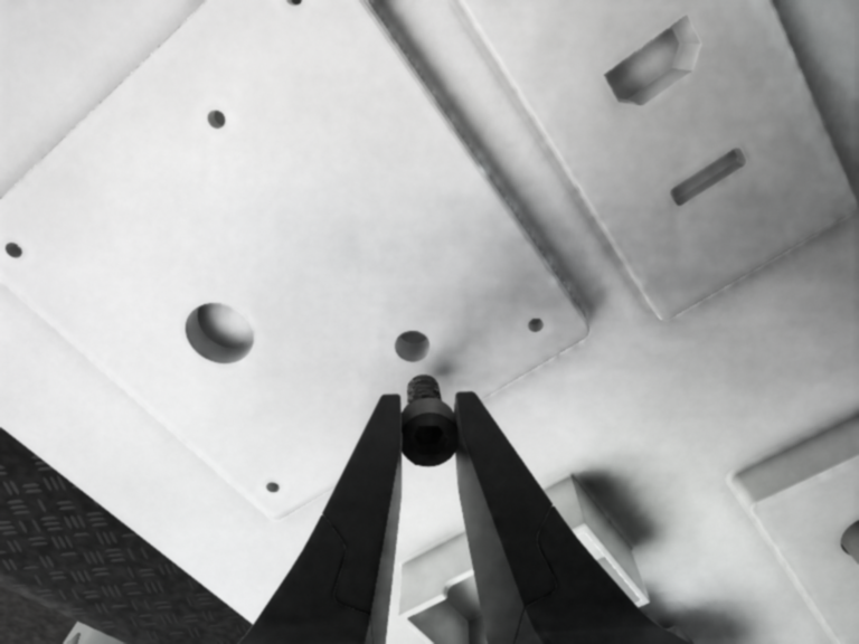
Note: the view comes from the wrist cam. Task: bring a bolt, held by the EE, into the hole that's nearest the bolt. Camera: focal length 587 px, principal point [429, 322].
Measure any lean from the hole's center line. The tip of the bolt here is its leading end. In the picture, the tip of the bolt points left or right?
left
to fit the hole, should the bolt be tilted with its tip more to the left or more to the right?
right
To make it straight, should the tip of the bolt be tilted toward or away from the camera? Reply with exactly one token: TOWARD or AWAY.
TOWARD
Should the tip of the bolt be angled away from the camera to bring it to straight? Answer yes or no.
no
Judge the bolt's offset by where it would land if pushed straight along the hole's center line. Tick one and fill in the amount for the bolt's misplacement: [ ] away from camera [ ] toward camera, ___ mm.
Away from camera, 9.0 mm
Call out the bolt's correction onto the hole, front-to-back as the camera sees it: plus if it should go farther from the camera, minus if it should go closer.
-9.0 mm
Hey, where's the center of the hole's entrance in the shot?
[412, 346]
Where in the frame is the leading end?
[422, 388]
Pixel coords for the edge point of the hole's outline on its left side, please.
[395, 345]
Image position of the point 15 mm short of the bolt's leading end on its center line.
[426, 413]
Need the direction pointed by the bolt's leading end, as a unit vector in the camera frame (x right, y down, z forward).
[-0.06, -0.27, 0.96]
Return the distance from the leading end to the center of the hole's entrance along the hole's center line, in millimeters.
5.6
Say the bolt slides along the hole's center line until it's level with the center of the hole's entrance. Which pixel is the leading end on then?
[423, 377]
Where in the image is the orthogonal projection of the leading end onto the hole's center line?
[411, 357]
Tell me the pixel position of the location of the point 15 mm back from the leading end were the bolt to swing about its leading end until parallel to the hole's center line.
[421, 423]
